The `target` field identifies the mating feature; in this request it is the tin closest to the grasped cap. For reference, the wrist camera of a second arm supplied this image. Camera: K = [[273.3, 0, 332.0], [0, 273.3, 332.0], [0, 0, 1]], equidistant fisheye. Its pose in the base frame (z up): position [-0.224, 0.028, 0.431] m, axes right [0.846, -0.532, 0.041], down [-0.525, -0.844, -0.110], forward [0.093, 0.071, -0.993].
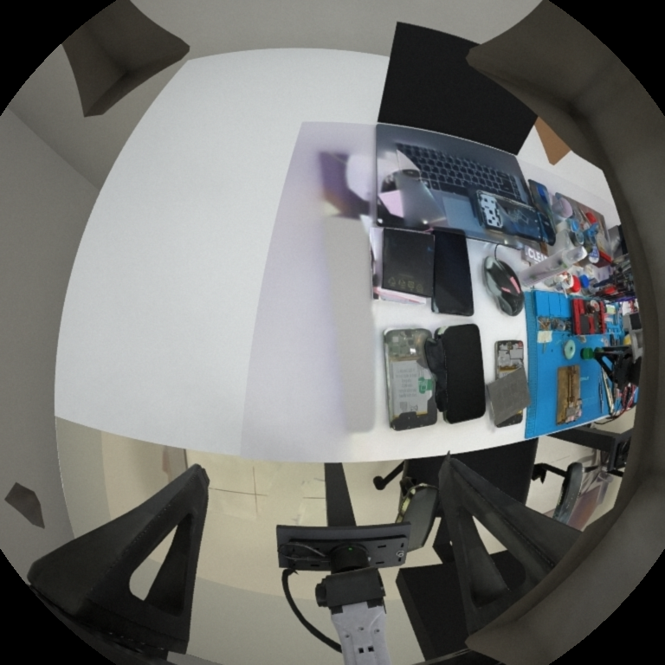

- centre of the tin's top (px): (590, 353)

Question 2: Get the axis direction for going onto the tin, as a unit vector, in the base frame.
[0.00, 0.00, -1.00]
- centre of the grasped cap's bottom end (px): (595, 353)

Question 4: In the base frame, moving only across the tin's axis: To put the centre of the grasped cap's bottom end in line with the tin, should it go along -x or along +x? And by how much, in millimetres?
Unclear from this view: somewhere between 16.0 mm -x and 2.0 mm -x. I'd look again from closer, or from another side.

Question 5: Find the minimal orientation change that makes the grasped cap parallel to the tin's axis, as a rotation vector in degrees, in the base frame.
[-18, 7, 0]
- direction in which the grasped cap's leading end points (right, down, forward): [-0.11, -0.22, 0.97]

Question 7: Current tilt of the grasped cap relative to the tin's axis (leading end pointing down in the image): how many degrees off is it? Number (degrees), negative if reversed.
-19
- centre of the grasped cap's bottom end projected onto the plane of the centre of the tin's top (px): (592, 353)

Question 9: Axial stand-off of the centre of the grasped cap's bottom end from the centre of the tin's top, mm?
Can't tell exactly at this size: about 0 to 44 mm. A closer look would help.

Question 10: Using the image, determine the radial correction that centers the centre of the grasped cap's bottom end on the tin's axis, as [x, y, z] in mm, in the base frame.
[-7.7, 5.6, 0.0]
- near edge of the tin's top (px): (587, 353)

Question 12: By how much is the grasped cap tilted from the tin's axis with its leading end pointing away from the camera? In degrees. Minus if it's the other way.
-4
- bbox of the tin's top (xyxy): [587, 347, 593, 359]

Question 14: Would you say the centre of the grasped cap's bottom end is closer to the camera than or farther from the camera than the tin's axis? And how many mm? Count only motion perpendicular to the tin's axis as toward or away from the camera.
Unclear from this view: somewhere between 5.0 mm farther and 24.0 mm farther. A closer look or another angle would help.
